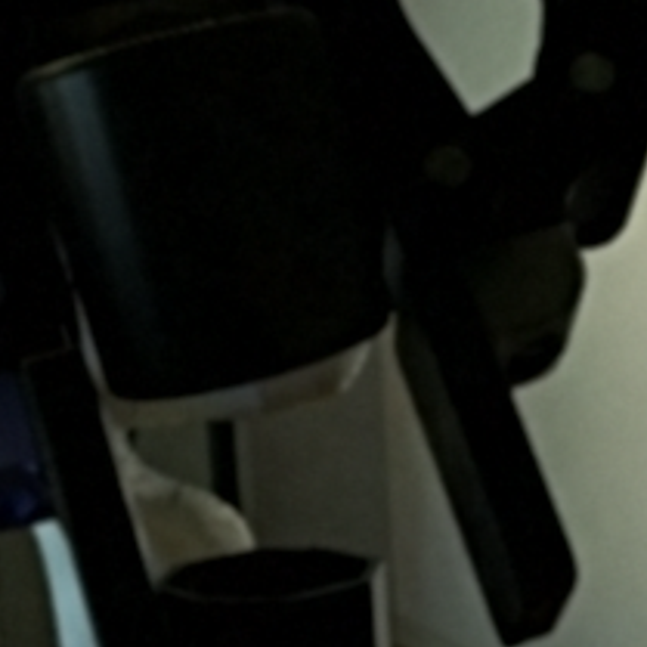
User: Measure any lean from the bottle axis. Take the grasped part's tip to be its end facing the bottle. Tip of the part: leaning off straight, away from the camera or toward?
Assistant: Away
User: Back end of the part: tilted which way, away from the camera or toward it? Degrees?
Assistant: Toward the camera, 3°
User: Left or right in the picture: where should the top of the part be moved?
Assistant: Right
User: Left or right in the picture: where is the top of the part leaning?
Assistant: Left
